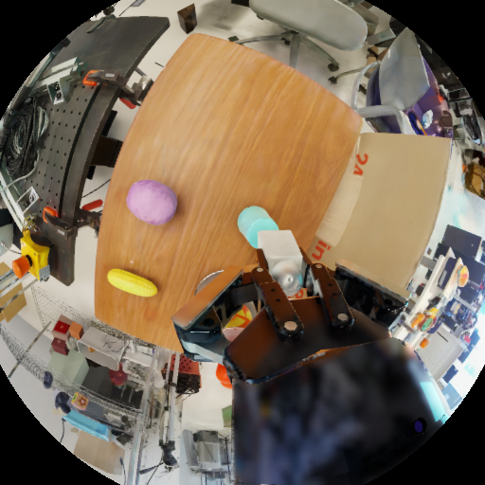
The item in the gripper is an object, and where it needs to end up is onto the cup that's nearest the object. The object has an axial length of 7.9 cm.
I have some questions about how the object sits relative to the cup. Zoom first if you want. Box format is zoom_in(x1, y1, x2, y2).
zoom_in(220, 180, 350, 310)
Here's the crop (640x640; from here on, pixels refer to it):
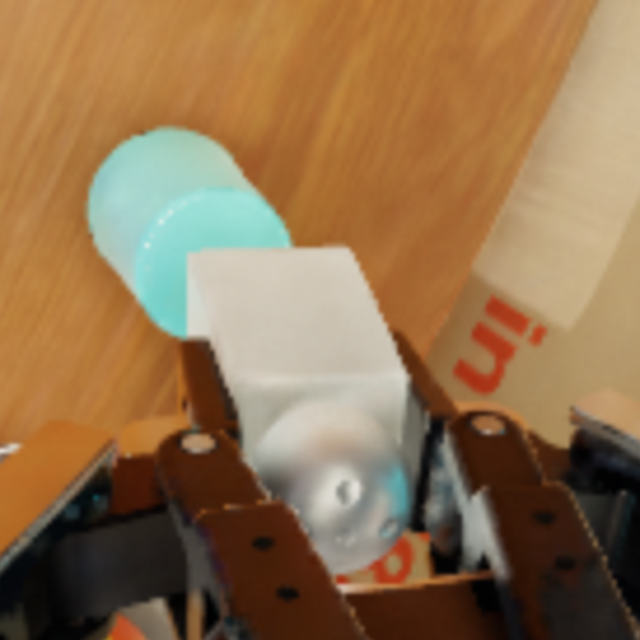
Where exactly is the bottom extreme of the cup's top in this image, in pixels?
(214, 345)
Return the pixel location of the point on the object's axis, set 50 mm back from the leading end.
(310, 437)
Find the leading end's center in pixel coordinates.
(267, 324)
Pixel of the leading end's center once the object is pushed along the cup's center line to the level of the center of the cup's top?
(242, 293)
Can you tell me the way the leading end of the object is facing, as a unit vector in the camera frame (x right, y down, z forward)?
[0.01, -0.37, 0.93]
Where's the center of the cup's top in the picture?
(217, 269)
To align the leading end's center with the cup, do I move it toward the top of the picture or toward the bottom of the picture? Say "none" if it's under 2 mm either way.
up
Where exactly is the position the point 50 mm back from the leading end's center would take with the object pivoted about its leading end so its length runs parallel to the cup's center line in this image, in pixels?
(348, 423)
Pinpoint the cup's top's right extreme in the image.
(294, 267)
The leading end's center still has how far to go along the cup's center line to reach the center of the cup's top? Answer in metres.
Unclear at this size: probably 0.0070 to 0.0290 m. A closer look would help.
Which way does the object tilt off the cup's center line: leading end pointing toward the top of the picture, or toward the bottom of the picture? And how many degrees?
up, 3°
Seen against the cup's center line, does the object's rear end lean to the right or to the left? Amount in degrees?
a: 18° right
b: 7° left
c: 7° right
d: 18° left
b
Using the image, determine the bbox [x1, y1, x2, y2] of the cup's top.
[137, 189, 293, 345]
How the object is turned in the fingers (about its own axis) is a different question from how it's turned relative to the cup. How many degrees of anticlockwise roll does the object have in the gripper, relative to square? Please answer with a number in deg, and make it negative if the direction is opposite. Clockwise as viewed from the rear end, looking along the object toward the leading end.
0
